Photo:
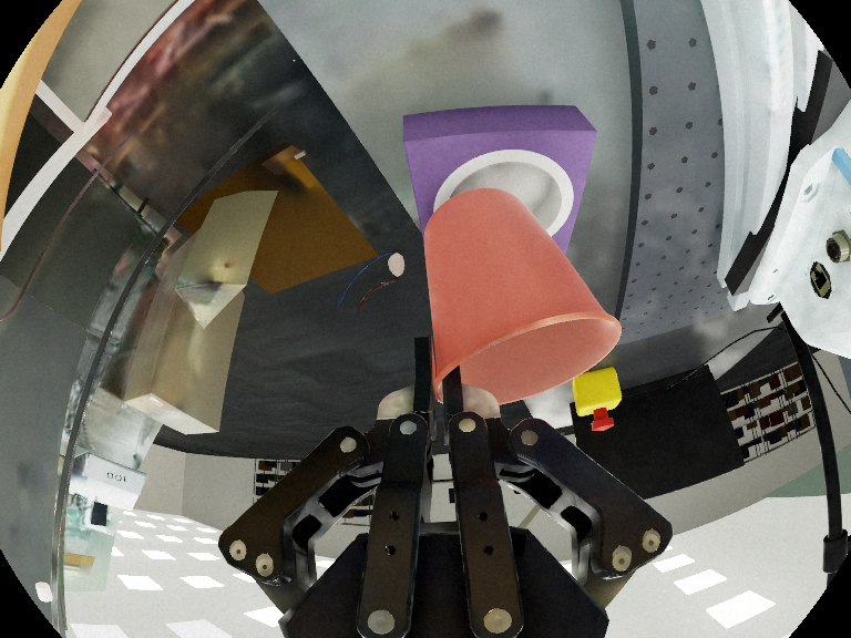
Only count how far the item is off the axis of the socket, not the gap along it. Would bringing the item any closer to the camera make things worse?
No

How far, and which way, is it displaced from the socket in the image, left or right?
17.7 mm left

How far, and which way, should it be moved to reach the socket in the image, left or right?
17.7 mm right

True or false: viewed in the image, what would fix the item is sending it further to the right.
True

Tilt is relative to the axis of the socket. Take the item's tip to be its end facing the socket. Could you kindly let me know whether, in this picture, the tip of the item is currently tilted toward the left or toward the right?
The tip is tilted toward the left.
